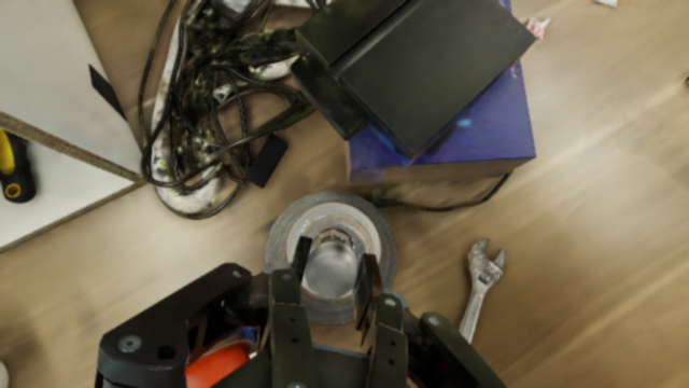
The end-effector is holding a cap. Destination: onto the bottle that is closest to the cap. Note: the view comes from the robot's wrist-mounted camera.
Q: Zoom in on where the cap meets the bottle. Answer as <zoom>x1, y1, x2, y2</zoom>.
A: <zoom>270, 210, 410, 350</zoom>
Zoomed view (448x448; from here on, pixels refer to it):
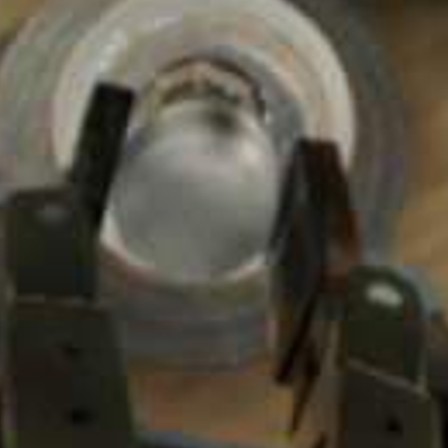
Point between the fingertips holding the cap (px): (198, 159)
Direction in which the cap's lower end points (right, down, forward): [-0.03, -0.27, 0.96]
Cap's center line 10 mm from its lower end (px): (197, 204)
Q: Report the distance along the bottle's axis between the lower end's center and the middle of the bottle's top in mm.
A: Hard to tell from nearly end-on: about 0 to 15 mm. A look from the side would help.
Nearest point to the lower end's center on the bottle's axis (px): (198, 123)
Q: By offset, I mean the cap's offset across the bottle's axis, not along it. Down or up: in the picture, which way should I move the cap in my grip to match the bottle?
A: up
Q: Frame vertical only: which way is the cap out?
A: Toward the bottom
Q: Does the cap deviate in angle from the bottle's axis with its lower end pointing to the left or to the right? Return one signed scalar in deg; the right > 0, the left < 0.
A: 0
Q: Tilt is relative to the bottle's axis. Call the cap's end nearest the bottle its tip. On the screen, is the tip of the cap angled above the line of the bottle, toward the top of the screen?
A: Yes
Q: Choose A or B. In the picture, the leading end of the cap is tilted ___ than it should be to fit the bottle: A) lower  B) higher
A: B
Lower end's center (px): (197, 175)
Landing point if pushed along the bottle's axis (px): (198, 175)
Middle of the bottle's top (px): (198, 125)
